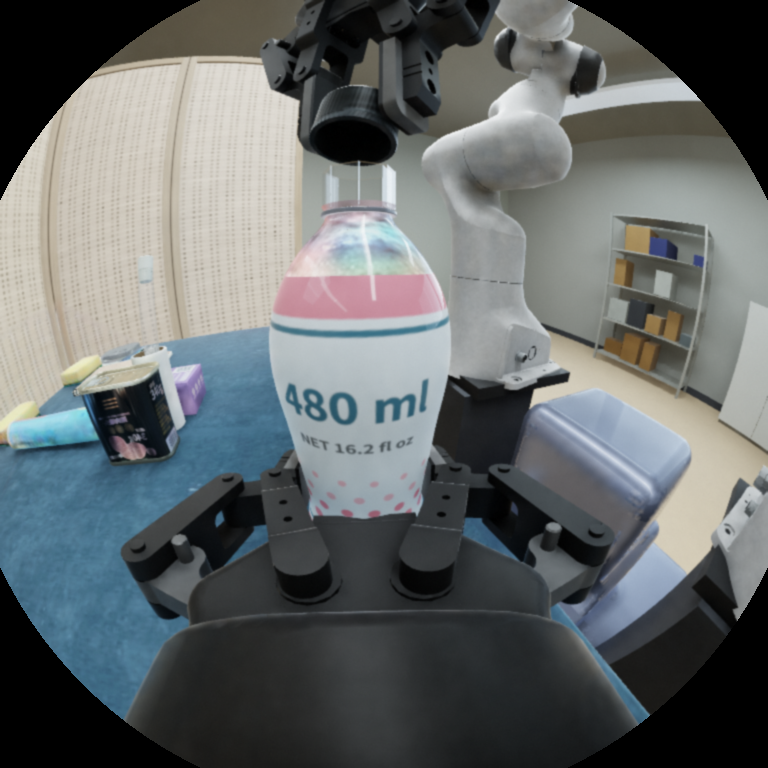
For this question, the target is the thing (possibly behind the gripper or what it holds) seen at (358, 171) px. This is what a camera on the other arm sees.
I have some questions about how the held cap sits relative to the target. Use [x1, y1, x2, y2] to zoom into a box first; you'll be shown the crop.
[290, 70, 450, 230]
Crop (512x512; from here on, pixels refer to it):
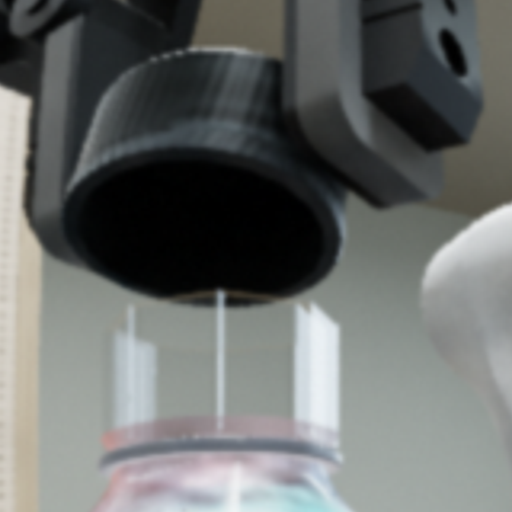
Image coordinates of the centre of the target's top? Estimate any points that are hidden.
(220, 324)
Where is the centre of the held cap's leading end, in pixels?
(200, 236)
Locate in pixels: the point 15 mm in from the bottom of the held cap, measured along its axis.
(221, 147)
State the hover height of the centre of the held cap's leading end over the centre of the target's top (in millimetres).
11 mm
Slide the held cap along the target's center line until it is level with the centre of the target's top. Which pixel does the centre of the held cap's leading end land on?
(198, 319)
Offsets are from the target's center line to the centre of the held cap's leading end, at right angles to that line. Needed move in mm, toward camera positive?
-2 mm
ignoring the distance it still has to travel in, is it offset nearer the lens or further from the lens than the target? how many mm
nearer the lens, 2 mm
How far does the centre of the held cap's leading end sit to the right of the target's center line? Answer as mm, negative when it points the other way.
-2
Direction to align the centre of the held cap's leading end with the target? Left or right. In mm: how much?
Right, 2 mm
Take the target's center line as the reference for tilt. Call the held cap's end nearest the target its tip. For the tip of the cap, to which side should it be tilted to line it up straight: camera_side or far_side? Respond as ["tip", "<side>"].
["tip", "far_side"]
